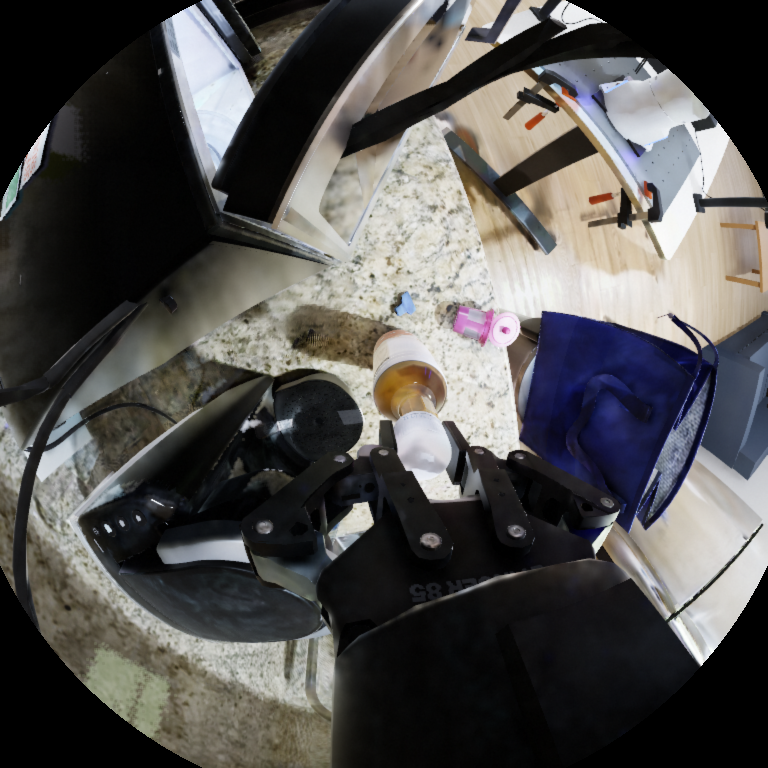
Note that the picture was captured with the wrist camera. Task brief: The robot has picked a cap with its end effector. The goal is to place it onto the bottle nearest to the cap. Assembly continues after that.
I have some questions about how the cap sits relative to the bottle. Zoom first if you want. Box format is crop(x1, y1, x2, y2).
crop(310, 330, 470, 490)
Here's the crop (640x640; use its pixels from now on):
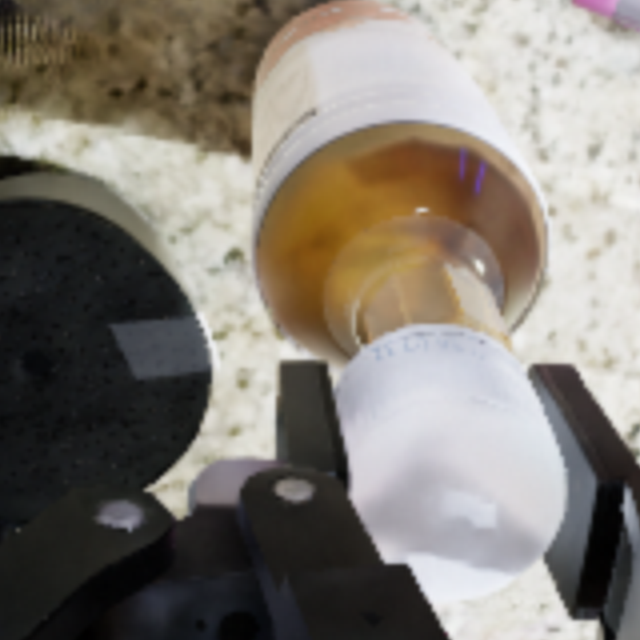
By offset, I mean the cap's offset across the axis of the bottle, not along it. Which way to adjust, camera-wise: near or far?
Far.
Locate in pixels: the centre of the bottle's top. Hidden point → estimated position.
[448, 379]
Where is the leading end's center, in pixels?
[431, 423]
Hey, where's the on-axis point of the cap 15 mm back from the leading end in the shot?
[441, 472]
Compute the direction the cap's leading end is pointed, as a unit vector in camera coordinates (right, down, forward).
[0.02, -0.26, 0.96]
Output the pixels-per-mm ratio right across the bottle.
5.7
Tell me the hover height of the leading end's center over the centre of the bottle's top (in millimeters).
34.9
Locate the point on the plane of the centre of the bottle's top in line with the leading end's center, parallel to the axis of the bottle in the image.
[404, 317]
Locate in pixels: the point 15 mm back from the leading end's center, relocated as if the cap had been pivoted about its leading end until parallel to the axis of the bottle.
[446, 481]
